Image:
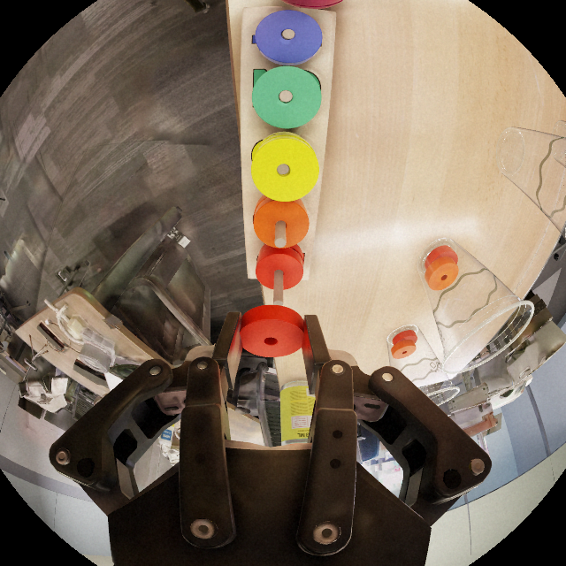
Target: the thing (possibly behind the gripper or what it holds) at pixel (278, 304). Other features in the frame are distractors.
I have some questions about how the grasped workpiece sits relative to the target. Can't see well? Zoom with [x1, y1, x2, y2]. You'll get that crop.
[240, 240, 360, 360]
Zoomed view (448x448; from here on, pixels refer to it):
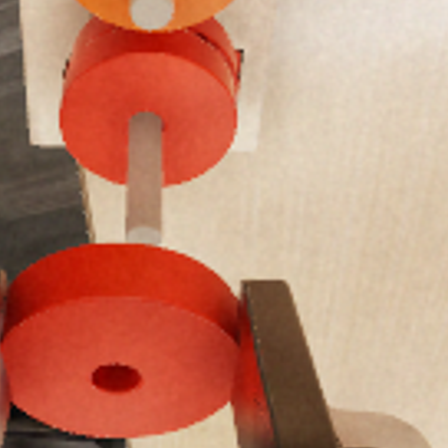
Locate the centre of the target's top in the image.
(144, 240)
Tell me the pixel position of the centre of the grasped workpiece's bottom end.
(120, 321)
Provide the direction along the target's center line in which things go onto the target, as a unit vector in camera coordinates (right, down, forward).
[-0.01, -0.68, 0.73]
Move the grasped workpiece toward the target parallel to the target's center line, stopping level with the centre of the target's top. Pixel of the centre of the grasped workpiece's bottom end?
(123, 207)
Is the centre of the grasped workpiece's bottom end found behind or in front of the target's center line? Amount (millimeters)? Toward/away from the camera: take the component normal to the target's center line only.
8.3 mm in front
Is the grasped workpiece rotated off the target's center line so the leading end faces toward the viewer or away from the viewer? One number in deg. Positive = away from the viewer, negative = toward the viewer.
+1
